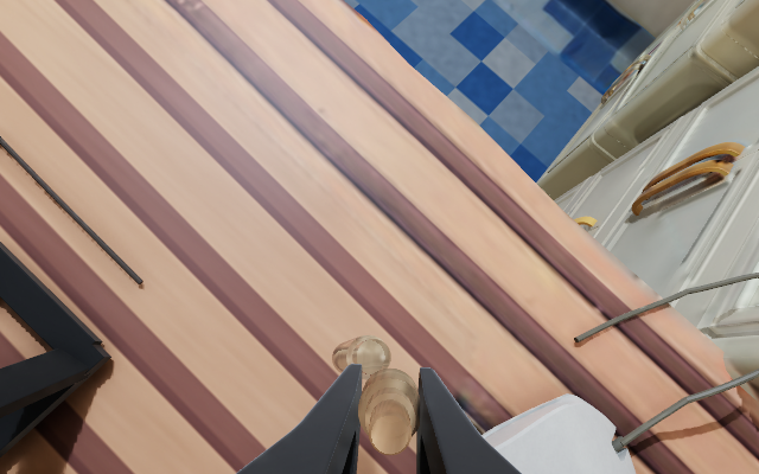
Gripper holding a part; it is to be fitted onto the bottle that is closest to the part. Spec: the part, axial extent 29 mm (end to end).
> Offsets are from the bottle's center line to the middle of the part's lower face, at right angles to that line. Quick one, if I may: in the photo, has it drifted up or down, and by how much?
Down, 10 mm

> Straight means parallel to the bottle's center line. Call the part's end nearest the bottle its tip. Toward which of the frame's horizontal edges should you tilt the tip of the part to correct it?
Toward the bottom edge

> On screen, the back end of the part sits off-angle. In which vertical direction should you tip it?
Up

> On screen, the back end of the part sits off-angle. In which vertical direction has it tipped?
Down

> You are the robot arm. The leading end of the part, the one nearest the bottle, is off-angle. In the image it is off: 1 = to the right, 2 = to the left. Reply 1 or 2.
1

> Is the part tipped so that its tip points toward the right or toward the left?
Its tip points toward the right.
